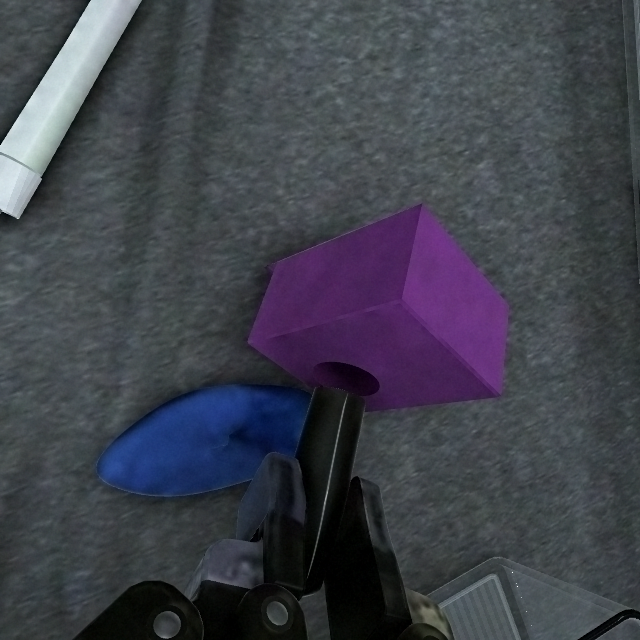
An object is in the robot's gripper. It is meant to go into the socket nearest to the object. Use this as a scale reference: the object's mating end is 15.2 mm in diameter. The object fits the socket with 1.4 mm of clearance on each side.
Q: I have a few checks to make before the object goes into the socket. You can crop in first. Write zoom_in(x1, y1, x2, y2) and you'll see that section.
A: zoom_in(200, 310, 440, 550)
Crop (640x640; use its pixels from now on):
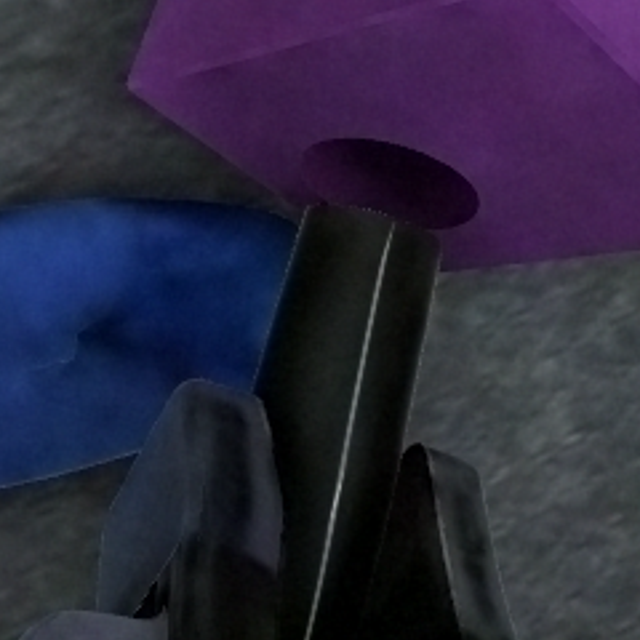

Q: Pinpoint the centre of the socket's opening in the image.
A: (387, 186)

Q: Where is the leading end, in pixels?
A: (374, 225)

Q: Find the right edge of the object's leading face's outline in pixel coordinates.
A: (444, 244)

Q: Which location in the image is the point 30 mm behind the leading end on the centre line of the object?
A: (297, 532)

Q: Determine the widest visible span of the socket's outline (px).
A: 186 px

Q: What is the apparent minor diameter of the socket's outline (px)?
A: 80 px

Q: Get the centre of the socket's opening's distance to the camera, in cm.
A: 14.2 cm

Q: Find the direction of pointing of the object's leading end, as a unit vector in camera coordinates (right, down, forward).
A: [0.25, -0.91, 0.31]

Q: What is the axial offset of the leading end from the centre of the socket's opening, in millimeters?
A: 2 mm

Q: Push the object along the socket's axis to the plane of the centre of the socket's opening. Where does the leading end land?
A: (378, 212)

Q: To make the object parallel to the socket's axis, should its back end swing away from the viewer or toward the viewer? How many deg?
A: Toward, 13 degrees

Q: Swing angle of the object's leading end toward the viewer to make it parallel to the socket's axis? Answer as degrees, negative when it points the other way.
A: -13

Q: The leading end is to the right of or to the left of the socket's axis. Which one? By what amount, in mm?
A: 0 mm

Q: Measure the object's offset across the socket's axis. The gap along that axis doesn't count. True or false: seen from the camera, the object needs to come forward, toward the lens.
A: True

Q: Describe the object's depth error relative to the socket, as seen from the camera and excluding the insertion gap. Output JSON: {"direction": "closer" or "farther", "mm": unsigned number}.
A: {"direction": "farther", "mm": 6}

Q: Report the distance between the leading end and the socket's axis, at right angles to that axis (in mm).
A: 6 mm
